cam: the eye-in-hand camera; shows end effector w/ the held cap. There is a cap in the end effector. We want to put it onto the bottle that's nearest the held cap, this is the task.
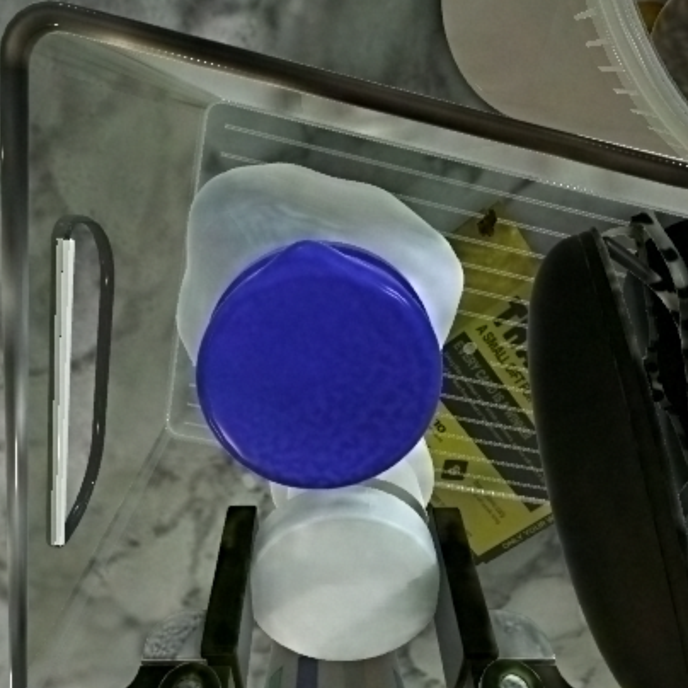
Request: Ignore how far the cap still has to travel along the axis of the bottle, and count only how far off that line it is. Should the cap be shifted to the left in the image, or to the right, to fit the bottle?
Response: It should be shifted to the right.

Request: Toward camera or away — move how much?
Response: 4 mm away from the camera.

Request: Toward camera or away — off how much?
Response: 4 mm toward the camera.

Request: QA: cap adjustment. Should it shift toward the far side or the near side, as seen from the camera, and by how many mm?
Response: Far side, 4 mm
